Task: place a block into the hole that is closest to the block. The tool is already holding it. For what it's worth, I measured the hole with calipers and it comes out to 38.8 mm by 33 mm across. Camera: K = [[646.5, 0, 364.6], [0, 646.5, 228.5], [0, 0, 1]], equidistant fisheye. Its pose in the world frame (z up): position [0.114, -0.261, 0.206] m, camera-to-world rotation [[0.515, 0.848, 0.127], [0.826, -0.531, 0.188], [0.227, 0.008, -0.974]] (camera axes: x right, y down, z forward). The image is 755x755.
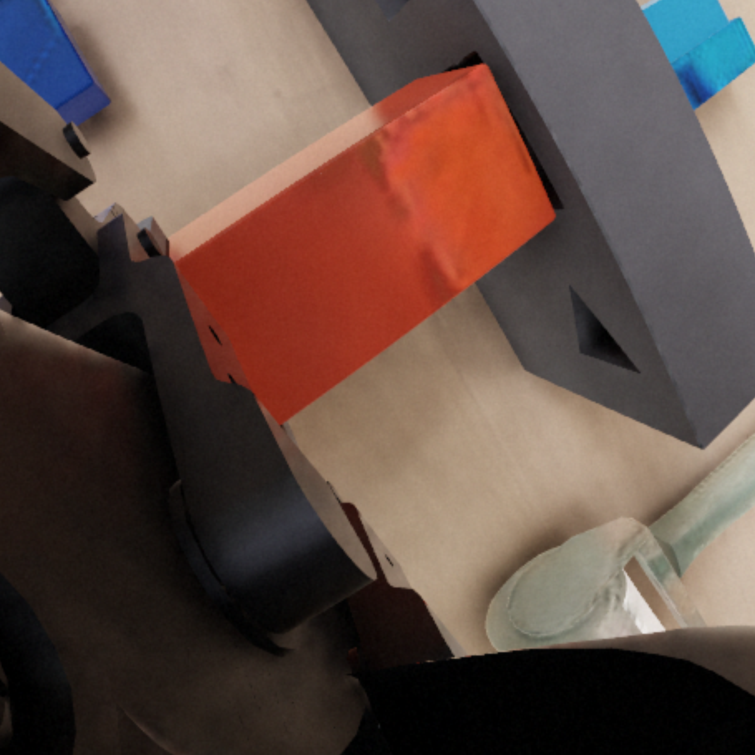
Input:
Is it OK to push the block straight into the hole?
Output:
Not yet. Swing the block's rear end 4 degrees away from the camera, pivoting on its leading end. Twist it 9 degrees counterclockwise, as seen from its rear end. Shift the block 2.6 mm away from the camera. Then push it straight in.

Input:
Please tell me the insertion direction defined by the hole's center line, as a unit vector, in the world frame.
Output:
[0.00, 1.00, 0.00]

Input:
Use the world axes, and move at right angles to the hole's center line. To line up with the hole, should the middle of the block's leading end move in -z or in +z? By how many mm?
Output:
2.5 mm -z

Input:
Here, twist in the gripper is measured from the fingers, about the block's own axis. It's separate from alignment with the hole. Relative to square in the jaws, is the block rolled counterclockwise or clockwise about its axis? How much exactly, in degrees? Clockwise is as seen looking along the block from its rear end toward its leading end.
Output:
1 degree counterclockwise

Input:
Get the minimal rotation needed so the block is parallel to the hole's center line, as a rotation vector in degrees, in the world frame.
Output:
[4, 0, -1]

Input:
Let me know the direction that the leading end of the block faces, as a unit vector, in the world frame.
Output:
[-0.02, 1.00, -0.07]

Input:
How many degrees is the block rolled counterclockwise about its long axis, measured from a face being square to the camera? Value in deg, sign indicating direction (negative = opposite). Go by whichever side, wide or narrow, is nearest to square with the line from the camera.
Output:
-17

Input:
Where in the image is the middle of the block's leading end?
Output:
[486, 141]

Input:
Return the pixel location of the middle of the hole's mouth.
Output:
[490, 139]

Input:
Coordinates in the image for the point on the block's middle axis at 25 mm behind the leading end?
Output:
[400, 200]

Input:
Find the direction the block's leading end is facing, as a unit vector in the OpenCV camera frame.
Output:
[0.80, -0.55, 0.25]

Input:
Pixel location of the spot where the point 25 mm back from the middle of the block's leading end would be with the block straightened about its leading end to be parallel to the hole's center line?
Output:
[397, 198]

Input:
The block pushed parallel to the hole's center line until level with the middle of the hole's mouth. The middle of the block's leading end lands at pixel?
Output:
[494, 137]

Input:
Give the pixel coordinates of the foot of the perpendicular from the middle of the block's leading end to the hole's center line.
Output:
[482, 144]
